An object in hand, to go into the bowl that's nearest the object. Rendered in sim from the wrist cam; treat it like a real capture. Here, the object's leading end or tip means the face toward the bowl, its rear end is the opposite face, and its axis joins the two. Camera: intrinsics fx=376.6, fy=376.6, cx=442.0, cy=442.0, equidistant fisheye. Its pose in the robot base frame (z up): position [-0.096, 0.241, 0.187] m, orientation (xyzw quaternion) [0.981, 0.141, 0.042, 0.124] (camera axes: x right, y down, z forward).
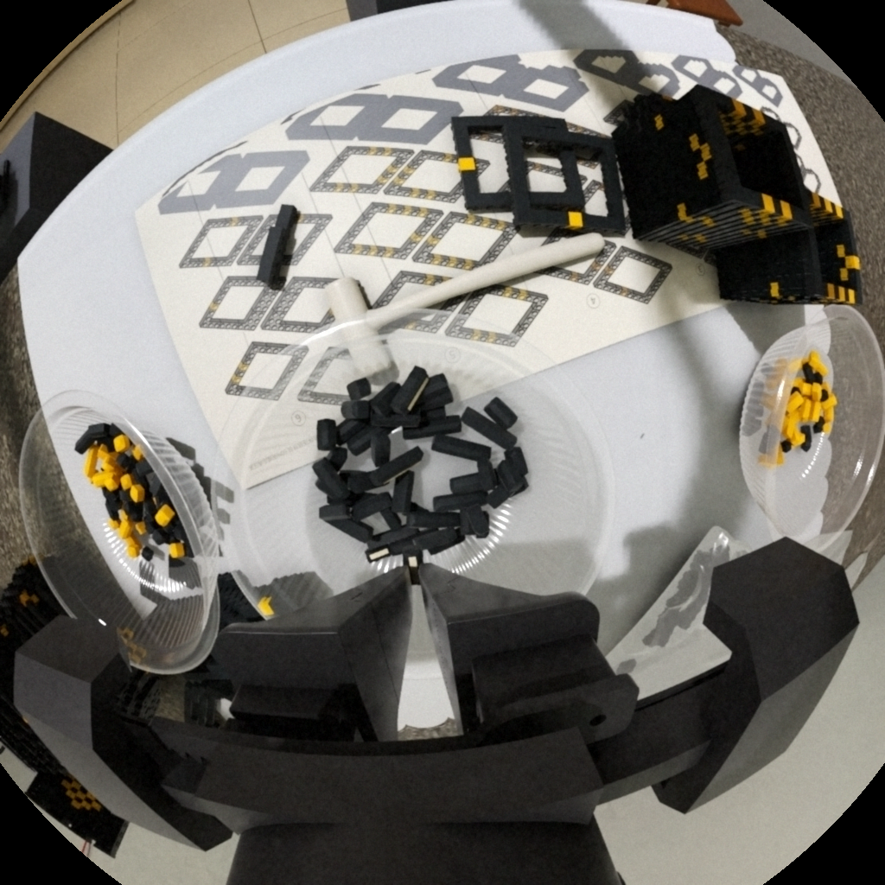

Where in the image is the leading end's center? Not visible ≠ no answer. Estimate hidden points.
(414, 562)
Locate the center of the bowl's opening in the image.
(412, 541)
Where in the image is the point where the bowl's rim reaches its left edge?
(228, 524)
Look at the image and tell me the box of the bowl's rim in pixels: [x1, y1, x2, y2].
[227, 333, 602, 671]
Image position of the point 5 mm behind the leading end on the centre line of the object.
(414, 567)
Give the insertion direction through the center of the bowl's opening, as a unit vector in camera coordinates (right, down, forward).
[-0.05, -0.25, 0.97]
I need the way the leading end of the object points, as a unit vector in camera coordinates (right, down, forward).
[-0.06, -0.06, 1.00]
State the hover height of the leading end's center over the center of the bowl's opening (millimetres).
4
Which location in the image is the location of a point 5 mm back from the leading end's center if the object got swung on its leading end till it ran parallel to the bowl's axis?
(414, 570)
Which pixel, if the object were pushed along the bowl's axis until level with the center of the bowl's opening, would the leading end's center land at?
(414, 556)
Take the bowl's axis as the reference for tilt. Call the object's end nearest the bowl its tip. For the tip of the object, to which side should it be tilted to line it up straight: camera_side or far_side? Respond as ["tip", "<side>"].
["tip", "camera_side"]
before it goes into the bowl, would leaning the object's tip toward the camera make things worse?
no
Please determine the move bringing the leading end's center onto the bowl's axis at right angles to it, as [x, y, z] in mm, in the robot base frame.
[-2.7, 6.5, 0.0]
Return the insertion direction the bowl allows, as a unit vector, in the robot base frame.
[0.00, 0.00, -1.00]
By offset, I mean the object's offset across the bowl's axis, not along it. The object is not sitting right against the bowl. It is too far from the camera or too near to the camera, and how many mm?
Too far from the camera, by 7 mm.
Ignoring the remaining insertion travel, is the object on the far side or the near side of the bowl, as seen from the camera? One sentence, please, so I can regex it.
It is on the far side.
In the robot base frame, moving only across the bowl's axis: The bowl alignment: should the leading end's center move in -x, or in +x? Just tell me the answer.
-x
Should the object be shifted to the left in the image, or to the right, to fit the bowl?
It should be shifted to the left.
